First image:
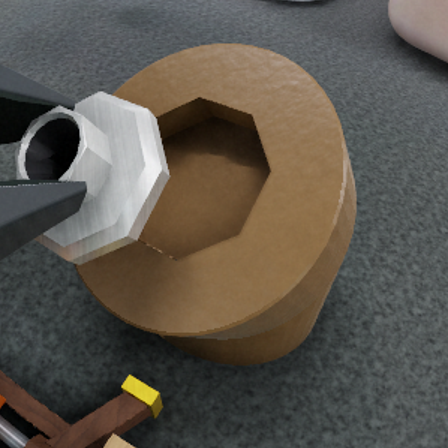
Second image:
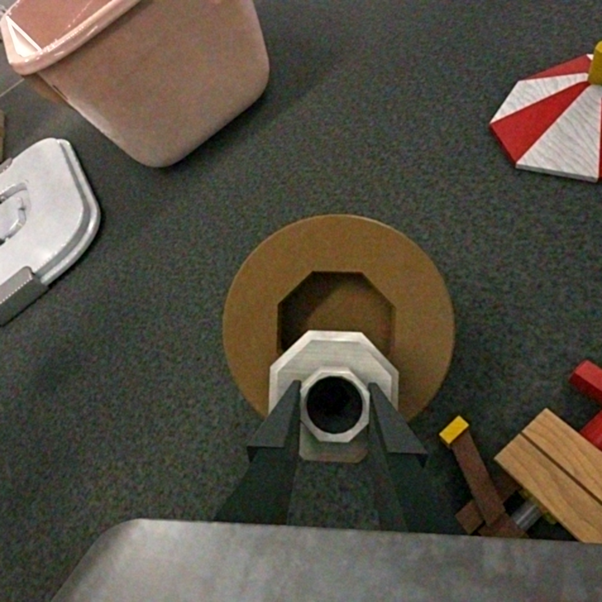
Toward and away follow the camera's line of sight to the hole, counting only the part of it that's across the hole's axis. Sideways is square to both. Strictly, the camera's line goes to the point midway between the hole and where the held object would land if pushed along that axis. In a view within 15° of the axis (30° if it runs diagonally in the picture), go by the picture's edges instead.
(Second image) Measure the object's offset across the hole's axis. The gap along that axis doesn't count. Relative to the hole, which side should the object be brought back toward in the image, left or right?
Right
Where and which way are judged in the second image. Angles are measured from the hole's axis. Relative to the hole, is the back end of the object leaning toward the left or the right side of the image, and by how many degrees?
Toward the right side, 3 degrees
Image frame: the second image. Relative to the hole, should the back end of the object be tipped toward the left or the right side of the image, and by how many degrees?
Toward the left side, 3 degrees
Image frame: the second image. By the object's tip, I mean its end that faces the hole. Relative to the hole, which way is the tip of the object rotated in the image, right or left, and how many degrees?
Left, 3 degrees
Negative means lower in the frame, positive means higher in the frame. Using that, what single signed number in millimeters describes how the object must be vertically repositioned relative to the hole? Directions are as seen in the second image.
+22 mm
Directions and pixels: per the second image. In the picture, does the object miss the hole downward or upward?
It misses downward in the picture.
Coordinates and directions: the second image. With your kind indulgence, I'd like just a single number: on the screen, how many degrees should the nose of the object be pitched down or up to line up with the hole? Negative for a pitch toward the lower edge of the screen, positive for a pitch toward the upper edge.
+3°
